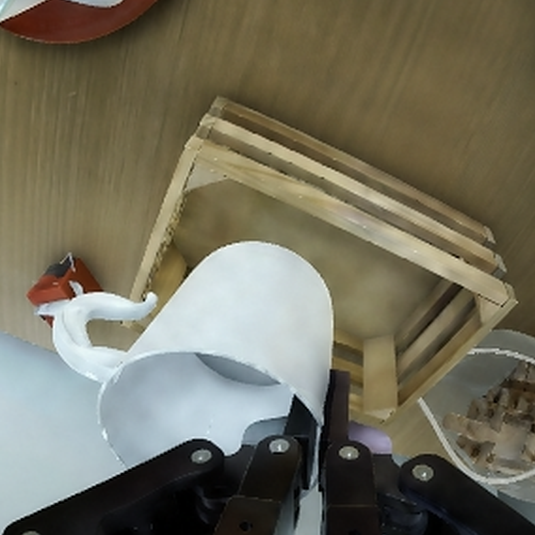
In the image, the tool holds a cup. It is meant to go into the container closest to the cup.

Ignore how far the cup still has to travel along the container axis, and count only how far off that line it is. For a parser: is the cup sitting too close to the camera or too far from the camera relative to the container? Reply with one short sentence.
It is too close to the camera.

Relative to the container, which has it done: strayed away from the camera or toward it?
toward

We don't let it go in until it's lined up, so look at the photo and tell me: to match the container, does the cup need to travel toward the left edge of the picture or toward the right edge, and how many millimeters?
Toward the right edge, 23 mm

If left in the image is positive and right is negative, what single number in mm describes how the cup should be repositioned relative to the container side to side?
-23 mm

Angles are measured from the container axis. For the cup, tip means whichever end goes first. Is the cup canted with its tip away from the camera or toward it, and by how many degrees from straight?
Tip away from the camera, 13°

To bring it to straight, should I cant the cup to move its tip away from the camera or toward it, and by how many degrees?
Tip toward the camera, 13°

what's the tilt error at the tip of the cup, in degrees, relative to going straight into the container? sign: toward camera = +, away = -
-13°

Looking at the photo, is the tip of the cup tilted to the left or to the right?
To the right.

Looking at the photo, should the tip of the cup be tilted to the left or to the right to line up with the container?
To the left.

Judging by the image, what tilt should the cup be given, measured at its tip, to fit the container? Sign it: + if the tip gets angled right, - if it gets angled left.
-3°
